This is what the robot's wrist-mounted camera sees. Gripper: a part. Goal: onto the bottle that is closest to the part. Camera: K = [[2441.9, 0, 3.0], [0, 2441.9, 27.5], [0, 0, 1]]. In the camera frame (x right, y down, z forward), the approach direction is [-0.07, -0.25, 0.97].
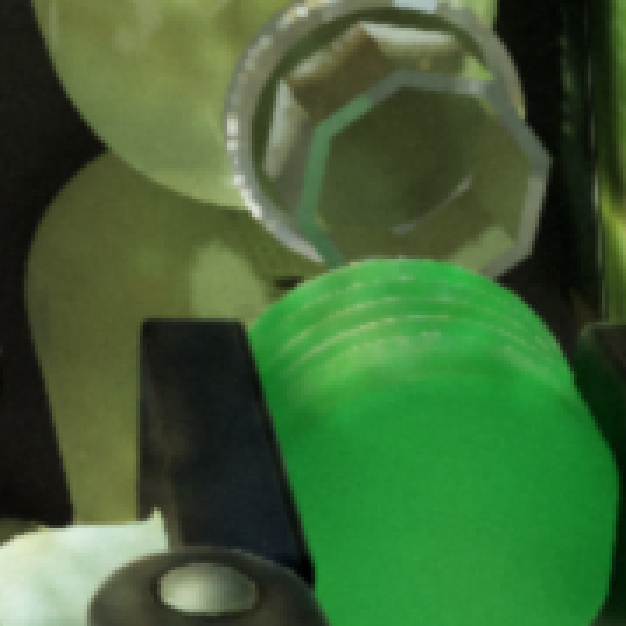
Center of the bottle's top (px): (424, 191)
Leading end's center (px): (386, 416)
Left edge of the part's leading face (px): (208, 417)
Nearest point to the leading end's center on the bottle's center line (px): (493, 283)
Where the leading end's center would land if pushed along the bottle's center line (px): (328, 311)

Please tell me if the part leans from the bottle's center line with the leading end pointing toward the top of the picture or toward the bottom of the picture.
Up

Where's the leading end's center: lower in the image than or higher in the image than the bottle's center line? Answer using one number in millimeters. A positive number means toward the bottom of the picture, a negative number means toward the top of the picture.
+10
